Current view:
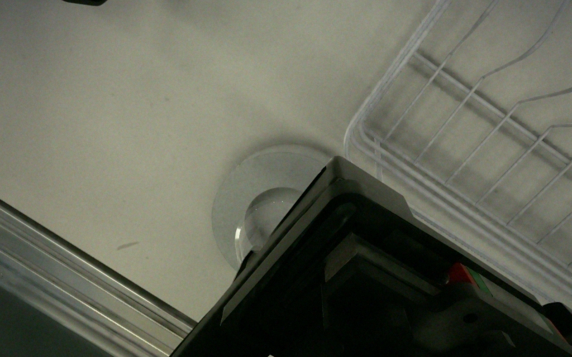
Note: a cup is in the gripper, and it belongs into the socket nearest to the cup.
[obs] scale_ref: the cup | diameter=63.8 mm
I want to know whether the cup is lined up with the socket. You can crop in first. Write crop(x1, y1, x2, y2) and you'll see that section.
crop(230, 130, 380, 280)
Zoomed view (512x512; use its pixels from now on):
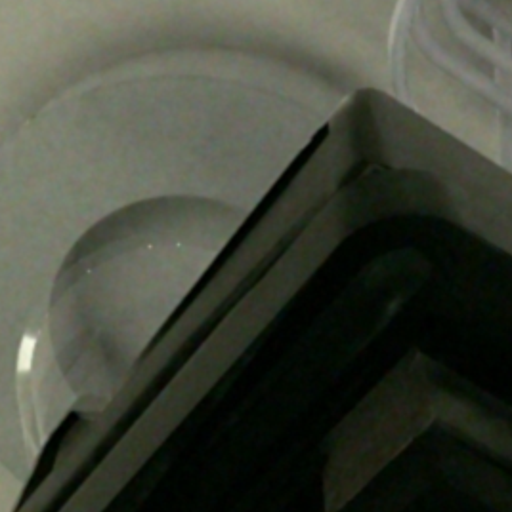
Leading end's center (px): [169, 374]
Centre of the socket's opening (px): [185, 328]
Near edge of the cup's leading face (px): [208, 234]
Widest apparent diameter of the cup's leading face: 303 px
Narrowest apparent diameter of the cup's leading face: 275 px
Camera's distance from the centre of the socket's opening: 26.0 cm
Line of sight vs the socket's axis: 25°
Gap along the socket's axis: 24 mm
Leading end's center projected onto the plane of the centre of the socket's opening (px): [183, 328]
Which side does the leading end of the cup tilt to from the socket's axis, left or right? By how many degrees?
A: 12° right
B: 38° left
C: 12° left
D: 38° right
C
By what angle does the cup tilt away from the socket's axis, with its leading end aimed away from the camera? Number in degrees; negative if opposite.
5
